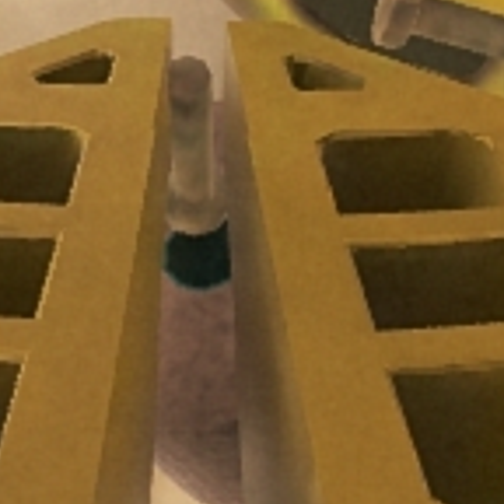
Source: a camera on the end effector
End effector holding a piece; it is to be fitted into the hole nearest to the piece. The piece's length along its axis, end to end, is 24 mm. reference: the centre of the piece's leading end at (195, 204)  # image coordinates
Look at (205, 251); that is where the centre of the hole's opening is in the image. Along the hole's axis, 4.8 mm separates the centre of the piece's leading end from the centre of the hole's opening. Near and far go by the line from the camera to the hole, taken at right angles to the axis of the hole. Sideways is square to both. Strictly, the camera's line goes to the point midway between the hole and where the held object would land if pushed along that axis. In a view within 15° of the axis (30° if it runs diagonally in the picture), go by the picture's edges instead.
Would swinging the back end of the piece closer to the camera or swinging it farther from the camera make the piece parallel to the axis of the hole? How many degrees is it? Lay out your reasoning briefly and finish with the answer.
Leading end at (195, 204)
20 mm back along its center line: (189, 98)
If it were straight, that would be at (128, 86)
The difference has a component of 34.1 px closer to the camera
At about 9.33 px/mm, that's 34.1 / 9.33 = 3.7 mm
Its back end leans asin(3.7 / 20) = 11° that way, so its leading end points farther from the camera
Answer: farther, 11°
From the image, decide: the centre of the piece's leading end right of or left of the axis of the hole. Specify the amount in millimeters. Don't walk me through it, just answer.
right, 1.5 mm
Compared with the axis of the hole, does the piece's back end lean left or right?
right
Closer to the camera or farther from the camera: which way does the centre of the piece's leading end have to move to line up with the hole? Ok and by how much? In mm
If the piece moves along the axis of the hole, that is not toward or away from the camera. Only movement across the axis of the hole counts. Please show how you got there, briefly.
Leading end at (195, 204), hole at (205, 251)
Gap along the axis ≈ 4.8 mm
Pushed straight in, it lands at (208, 227)
Its miss has a component of 19.4 px farther from the camera
Scale that way ≈ 8.49 px/mm
Offset = 19.4 / 8.49 = 2.3 mm
Answer: closer, 2.3 mm
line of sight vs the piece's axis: 26°
